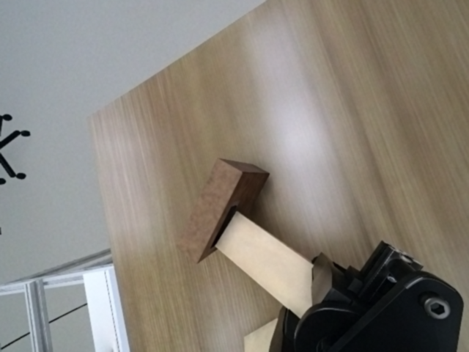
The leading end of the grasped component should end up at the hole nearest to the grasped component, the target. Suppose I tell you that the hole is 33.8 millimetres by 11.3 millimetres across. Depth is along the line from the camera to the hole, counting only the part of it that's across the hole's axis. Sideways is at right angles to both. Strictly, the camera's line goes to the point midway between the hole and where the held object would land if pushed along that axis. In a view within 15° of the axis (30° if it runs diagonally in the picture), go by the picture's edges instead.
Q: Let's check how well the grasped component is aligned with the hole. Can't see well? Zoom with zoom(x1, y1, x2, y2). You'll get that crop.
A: zoom(180, 170, 320, 310)
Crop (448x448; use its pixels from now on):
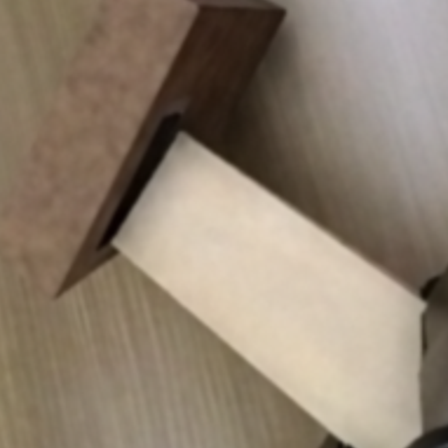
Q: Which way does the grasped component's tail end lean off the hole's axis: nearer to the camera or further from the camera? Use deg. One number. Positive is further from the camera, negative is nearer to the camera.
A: -3
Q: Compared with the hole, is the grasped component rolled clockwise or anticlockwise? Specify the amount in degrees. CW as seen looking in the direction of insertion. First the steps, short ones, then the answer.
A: Across its leading end, its midline runs from (110, 240) to (181, 130)
Matched to the hole, that would run from (119, 237) to (174, 130)
So it's rolled about 16° clockwise
Answer: 16° clockwise
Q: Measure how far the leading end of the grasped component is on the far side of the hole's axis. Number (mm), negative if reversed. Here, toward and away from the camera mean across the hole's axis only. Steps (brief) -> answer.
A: Leading end at (146, 185), hole at (139, 180)
Gap along the axis ≈ 0.6 mm
Pushed straight in, it lands at (144, 183)
Its miss has a component of 5.6 px further from the camera
Scale that way ≈ 1.17 px/mm
Offset = 5.6 / 1.17 = 4.8 mm
Answer: 4.8
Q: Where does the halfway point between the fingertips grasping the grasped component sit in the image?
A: (445, 385)
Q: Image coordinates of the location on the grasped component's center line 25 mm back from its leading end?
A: (239, 255)
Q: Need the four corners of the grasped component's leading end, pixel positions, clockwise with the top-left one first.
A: (178, 129), (183, 131), (114, 240), (107, 240)
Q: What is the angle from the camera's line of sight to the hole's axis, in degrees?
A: 75
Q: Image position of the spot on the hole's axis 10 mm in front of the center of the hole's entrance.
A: (177, 207)
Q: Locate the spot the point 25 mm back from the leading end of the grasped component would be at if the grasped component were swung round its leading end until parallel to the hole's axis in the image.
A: (241, 252)
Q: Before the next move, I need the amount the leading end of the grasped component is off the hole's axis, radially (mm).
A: 4.8
